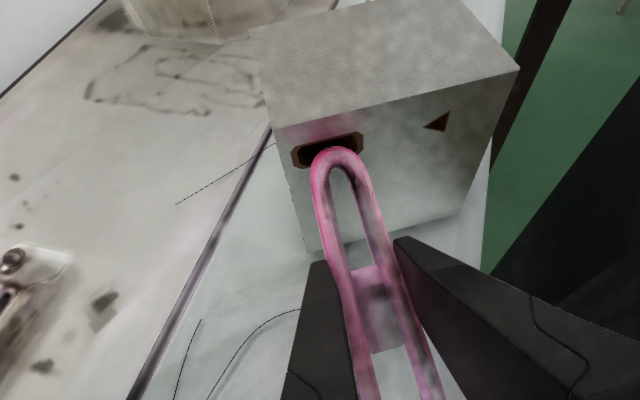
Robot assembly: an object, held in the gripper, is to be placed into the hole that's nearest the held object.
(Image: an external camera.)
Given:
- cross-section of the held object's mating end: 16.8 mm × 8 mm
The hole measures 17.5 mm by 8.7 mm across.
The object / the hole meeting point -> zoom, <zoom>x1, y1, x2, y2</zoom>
<zoom>170, 20, 490, 340</zoom>
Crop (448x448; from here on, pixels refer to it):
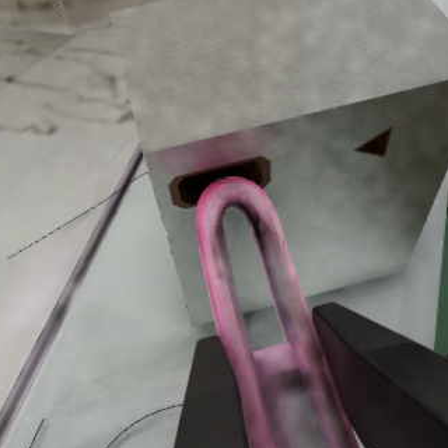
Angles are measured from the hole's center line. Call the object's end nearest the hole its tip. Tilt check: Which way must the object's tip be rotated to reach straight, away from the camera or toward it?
The tip must be rotated 19° away from the camera.
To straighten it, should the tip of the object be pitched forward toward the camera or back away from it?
The tip should be pitched back away from the camera.
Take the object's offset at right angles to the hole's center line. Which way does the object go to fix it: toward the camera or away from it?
Away from the camera, 2 mm.
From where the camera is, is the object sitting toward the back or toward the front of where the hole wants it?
front
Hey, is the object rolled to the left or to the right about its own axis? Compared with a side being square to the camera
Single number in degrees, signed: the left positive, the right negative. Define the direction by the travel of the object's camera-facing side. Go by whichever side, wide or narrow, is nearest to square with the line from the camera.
-8
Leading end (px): (223, 181)
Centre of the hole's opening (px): (221, 183)
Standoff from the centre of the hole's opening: 1 mm
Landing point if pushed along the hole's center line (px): (222, 177)
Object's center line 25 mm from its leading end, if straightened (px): (259, 285)
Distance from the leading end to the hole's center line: 2 mm
